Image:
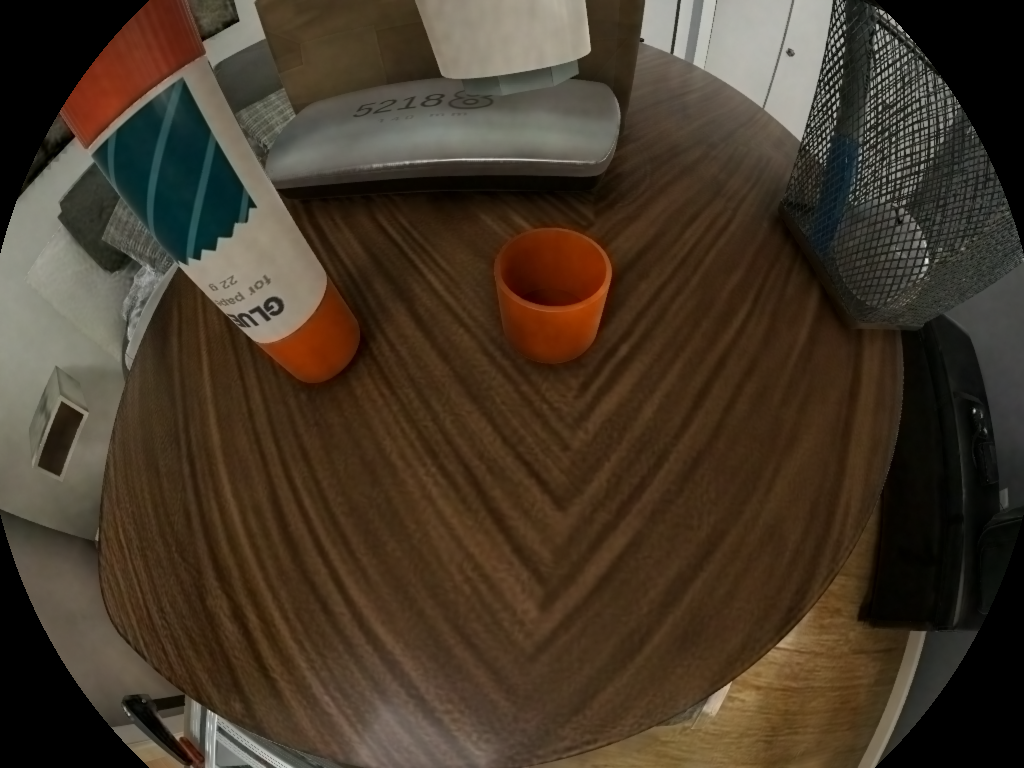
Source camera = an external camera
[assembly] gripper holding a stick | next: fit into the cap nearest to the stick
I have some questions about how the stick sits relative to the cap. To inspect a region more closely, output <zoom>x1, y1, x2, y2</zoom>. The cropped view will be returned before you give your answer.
<zoom>300, 0, 840, 540</zoom>
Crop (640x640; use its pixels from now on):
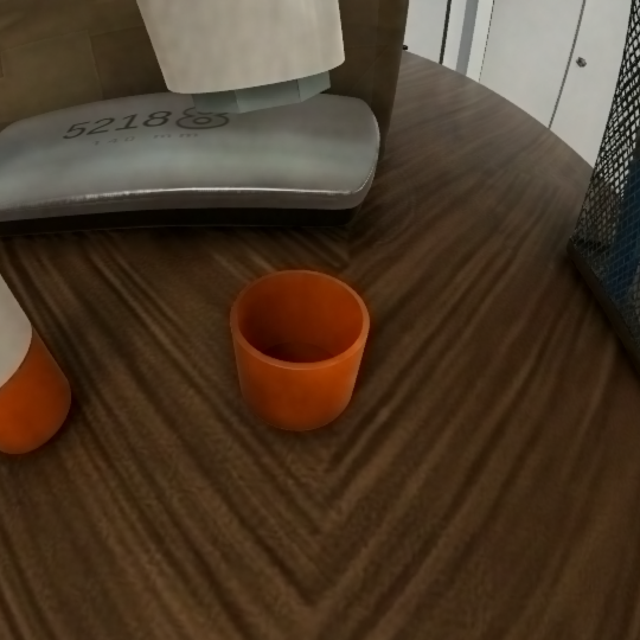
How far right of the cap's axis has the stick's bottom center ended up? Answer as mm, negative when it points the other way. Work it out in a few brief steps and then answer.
Bottom at (259, 90), cap at (300, 313)
Gap along the axis ≈ 40.8 mm
Pushed straight in, it lands at (269, 295)
Its miss has a component of 31.1 px left
Scale that way ≈ 5.25 px/mm
Offset = 31.1 / 5.25 = 5.9 mm
=> -5.9
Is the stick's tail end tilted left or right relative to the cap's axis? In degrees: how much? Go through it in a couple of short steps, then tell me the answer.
Bottom at (259, 90)
10 mm back along its center line: (245, 25)
If it were straight, that would be at (255, 24)
The difference has a component of 10.8 px left
At about 8.12 px/mm, that's 10.8 / 8.12 = 1.3 mm
Its tail end leans asin(1.3 / 10) = 7° that way, so its bottom points right
=> left, 7 degrees
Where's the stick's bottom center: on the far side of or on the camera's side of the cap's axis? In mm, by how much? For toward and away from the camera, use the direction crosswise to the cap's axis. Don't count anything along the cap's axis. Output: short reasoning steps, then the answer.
Bottom at (259, 90), cap at (300, 313)
Gap along the axis ≈ 40.8 mm
Pushed straight in, it lands at (269, 295)
Its miss has a component of 17.9 px away from the camera
Scale that way ≈ 3.61 px/mm
Offset = 17.9 / 3.61 = 5.0 mm
=> far side, 5.0 mm
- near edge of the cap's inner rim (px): (301, 363)
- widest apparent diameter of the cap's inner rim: 127 px
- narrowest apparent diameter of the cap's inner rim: 90 px
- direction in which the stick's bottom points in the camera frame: [0.19, 0.42, 0.89]
